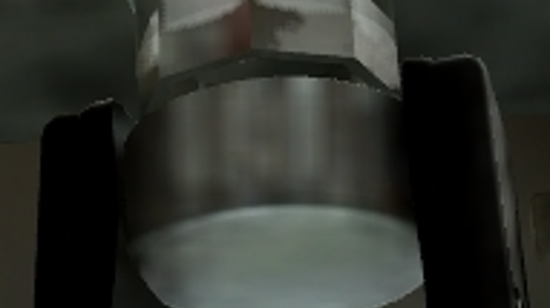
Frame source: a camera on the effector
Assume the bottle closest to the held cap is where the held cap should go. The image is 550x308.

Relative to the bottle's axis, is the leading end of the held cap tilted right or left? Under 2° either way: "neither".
neither
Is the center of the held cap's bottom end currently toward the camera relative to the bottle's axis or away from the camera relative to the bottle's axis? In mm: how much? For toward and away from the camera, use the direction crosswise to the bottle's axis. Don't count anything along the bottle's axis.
away, 3 mm
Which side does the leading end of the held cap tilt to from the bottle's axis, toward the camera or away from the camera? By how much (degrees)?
away, 2°
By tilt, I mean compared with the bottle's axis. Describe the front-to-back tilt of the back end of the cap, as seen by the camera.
Leaning toward the camera
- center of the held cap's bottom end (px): x=277, y=154
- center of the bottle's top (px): x=268, y=113
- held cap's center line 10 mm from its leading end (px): x=282, y=251
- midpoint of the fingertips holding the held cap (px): x=276, y=127
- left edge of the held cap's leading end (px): x=122, y=161
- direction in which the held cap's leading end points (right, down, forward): [-0.02, -0.87, 0.49]
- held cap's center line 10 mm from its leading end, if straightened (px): x=282, y=252
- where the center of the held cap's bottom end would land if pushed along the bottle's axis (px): x=276, y=126
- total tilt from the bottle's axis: 2°
